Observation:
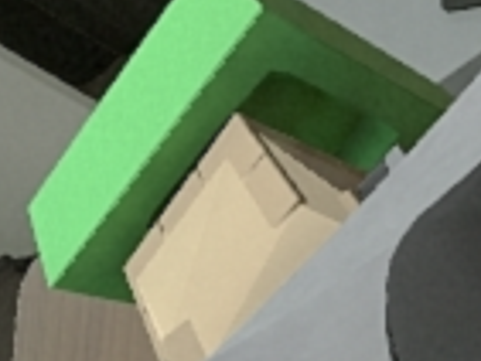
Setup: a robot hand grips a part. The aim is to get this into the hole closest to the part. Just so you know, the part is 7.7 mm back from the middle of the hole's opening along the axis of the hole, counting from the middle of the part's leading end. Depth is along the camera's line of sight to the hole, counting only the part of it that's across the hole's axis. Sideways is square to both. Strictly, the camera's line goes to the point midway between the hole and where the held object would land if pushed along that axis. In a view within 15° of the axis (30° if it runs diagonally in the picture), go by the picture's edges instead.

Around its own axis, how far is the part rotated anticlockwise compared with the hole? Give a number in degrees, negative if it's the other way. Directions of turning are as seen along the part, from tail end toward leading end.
0
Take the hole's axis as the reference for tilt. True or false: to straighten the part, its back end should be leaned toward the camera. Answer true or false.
false
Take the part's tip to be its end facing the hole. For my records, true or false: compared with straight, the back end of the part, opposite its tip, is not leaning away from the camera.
True
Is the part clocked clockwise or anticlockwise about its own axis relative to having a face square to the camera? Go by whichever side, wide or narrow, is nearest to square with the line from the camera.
Anticlockwise
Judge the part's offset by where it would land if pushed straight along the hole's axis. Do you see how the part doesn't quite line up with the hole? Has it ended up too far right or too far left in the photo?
It's ended up too far left.
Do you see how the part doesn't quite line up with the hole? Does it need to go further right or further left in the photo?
It needs to go further right.
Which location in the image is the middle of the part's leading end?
(253, 221)
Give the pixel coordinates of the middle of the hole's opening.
(279, 179)
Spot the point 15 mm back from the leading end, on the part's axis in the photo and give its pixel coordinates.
(275, 256)
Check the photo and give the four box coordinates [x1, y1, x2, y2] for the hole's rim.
[139, 63, 404, 265]
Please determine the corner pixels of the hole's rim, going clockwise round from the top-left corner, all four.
(269, 63), (404, 130), (285, 265), (139, 229)
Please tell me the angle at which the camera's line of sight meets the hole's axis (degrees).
51
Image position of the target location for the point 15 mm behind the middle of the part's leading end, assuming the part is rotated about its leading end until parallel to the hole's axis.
(276, 259)
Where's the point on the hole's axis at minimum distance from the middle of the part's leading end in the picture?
(290, 197)
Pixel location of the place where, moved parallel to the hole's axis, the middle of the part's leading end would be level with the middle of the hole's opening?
(243, 202)
